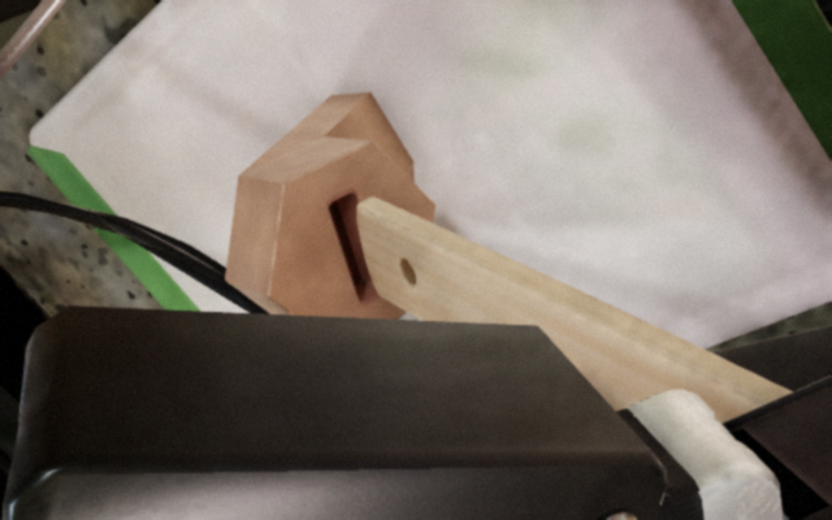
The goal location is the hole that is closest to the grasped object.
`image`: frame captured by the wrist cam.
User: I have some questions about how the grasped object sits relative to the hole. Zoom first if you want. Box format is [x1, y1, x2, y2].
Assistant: [140, 10, 590, 460]
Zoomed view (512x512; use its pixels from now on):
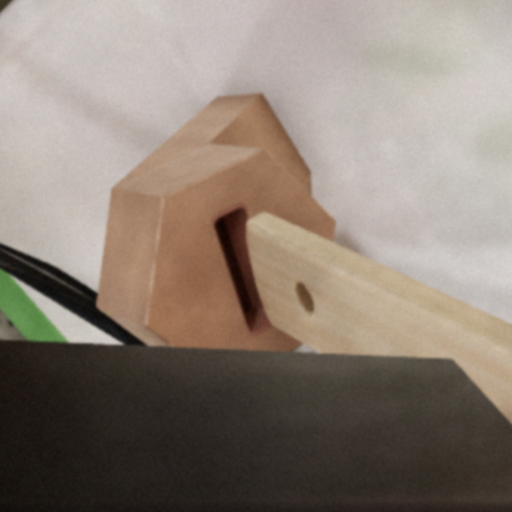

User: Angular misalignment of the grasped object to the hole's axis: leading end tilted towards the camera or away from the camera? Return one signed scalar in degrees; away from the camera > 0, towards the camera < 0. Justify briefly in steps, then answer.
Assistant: If it were straight, the grasped object would be seen about 36° from end-on
It's seen about 35° from end-on
Its tail end leans 36 - 35 = 1° towards the camera, so its leading end points away from the camera
Answer: +1

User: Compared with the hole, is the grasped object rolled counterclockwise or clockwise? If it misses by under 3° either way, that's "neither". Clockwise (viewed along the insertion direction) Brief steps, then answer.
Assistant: Across its leading end, its midline runs from (250, 270) to (272, 260)
Matched to the hole, that would run from (250, 270) to (271, 260)
So it's rolled about 1° clockwise
Answer: neither

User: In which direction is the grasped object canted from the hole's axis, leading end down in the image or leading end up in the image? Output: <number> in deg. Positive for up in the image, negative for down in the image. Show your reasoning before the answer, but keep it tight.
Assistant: Leading end at (261, 265)
50 mm back along its center line: (394, 335)
If it were straight, that would be at (408, 301)
The difference has a component of 35.5 px down in the image
At about 5.2 px/mm, that's 35.5 / 5.2 = 6.8 mm
Its tail end leans asin(6.8 / 50) = 8° that way, so its leading end points up in the image
Answer: +8

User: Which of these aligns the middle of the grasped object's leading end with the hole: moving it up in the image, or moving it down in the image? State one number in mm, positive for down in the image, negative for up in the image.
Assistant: +2.0

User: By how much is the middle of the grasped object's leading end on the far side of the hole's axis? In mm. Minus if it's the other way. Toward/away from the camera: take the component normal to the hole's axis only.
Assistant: -6.4

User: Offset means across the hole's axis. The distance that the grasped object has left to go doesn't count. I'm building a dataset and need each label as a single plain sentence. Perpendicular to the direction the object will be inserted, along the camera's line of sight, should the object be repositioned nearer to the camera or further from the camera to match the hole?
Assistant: It should be repositioned further from the camera.

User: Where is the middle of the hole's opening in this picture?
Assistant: (247, 270)

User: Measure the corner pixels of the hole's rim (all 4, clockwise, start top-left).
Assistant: (212, 220), (244, 205), (279, 317), (250, 334)

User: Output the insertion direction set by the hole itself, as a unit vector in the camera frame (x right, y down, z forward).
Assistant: [-0.61, -0.15, 0.78]

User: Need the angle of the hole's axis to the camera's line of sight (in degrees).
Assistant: 35°

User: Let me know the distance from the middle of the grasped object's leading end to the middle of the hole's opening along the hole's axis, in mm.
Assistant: 14.0 mm

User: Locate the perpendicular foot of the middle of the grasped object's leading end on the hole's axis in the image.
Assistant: (280, 279)

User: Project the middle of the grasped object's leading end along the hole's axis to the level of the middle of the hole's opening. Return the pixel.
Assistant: (228, 257)
